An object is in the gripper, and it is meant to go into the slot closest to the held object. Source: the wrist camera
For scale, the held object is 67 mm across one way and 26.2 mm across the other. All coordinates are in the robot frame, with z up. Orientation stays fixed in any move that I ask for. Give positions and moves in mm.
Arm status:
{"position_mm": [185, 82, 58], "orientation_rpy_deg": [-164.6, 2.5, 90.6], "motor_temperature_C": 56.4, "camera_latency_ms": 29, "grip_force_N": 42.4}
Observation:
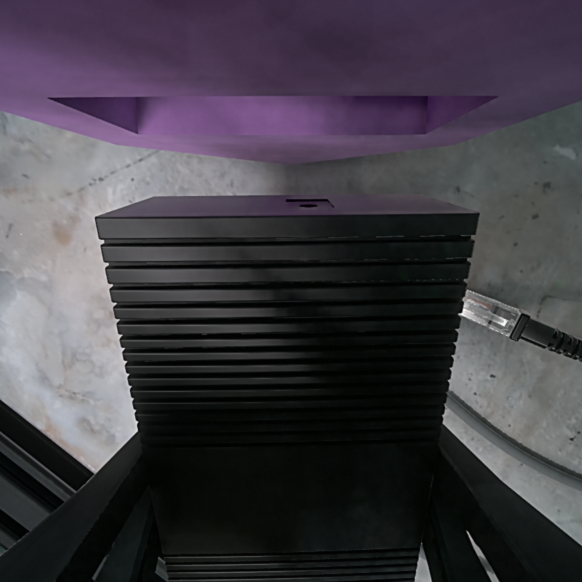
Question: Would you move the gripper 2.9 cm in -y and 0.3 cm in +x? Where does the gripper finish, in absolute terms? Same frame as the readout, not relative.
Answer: [188, 53, 58]
